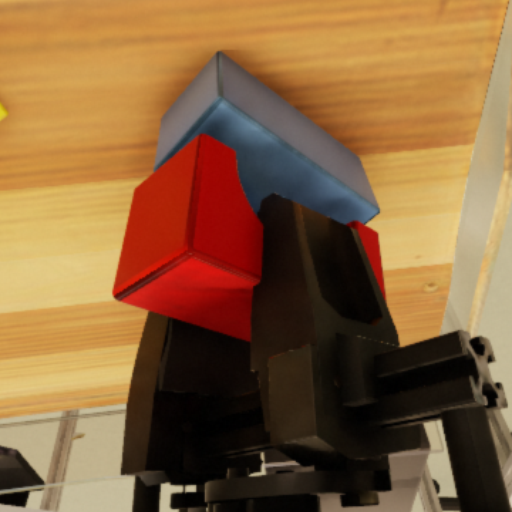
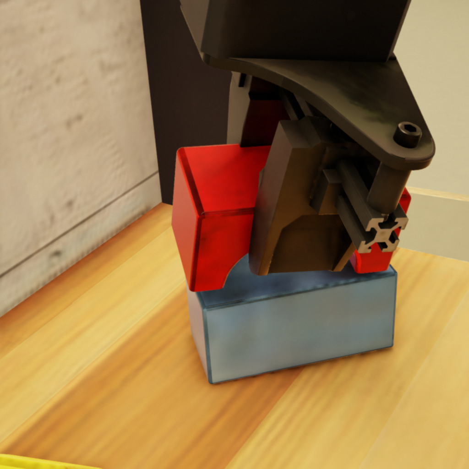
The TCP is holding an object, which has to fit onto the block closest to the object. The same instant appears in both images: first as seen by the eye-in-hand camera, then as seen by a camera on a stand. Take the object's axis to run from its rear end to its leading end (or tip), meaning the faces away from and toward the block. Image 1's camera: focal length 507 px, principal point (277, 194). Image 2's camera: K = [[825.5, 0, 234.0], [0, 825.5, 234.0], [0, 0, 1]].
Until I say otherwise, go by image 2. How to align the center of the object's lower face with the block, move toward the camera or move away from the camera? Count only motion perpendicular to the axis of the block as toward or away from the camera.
away
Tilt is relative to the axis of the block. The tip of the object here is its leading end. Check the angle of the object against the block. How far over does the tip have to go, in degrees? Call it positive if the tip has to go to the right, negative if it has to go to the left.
+10°
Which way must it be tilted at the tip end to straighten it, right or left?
right
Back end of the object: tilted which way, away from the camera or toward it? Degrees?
Toward the camera, 13°
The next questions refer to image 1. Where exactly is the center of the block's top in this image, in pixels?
(274, 194)
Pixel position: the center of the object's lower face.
(263, 212)
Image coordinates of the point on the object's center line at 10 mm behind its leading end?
(262, 245)
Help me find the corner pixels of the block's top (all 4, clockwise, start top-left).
(219, 95), (384, 212), (314, 267), (150, 173)
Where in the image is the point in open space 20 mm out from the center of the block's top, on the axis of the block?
(282, 245)
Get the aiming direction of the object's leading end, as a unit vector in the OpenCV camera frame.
[0.01, -0.81, 0.58]
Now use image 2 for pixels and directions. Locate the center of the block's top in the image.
(288, 265)
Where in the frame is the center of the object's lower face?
(278, 246)
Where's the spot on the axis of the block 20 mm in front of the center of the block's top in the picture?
(286, 208)
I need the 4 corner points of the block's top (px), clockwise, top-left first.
(182, 259), (363, 227), (400, 272), (201, 309)
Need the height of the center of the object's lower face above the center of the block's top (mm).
8.4
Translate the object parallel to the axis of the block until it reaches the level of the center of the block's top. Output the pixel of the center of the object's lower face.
(279, 270)
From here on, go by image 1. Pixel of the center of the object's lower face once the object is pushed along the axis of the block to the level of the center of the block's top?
(261, 192)
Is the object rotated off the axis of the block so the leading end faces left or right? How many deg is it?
8 degrees right
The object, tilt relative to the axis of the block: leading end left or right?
right
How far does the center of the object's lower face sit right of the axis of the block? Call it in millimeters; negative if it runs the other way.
-3.6
